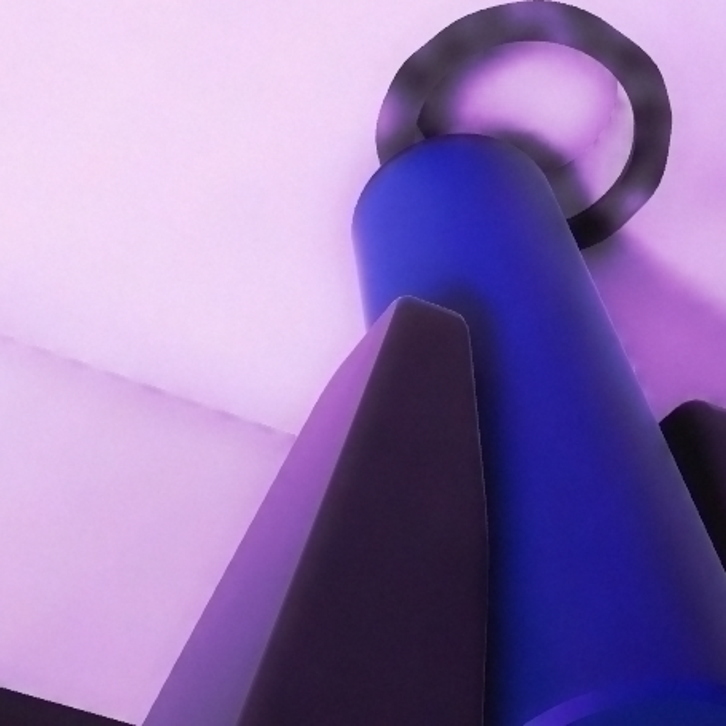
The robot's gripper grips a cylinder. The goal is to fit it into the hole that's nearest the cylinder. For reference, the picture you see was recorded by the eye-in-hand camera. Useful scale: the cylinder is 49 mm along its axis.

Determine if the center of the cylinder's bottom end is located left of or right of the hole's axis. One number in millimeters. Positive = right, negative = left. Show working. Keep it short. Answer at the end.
Leading end at (454, 223), hole at (525, 140)
Gap along the axis ≈ 1.6 mm
Pushed straight in, it lands at (452, 211)
Its miss has a component of 83.2 px left
Scale that way ≈ 13.2 px/mm
Offset = 83.2 / 13.2 = 6.3 mm
Final answer: -6.3

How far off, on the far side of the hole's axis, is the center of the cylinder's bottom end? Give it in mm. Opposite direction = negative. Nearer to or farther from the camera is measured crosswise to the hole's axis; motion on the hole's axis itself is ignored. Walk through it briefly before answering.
Leading end at (454, 223), hole at (525, 140)
Gap along the axis ≈ 1.6 mm
Pushed straight in, it lands at (452, 211)
Its miss has a component of 58.2 px farther from the camera
Scale that way ≈ 11.26 px/mm
Offset = 58.2 / 11.26 = 5.2 mm
Final answer: 5.2

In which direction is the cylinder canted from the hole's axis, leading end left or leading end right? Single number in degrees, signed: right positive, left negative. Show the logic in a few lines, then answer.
Leading end at (454, 223)
30 mm back along its center line: (537, 505)
If it were straight, that would be at (488, 539)
The difference has a component of 53.1 px right
At about 18.4 px/mm, that's 53.1 / 18.4 = 2.9 mm
Its rear end leans asin(2.9 / 30) = 6° that way, so its leading end points left
Final answer: -6

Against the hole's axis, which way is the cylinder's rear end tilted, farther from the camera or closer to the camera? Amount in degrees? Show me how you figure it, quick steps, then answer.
If it were straight, the cylinder would be seen about 34° from end-on
It's seen about 31° from end-on
Its rear end leans 34 - 31 = 3° closer to the camera, so its leading end points farther from the camera
Final answer: 3 degrees closer
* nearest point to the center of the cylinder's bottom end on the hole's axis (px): (528, 152)
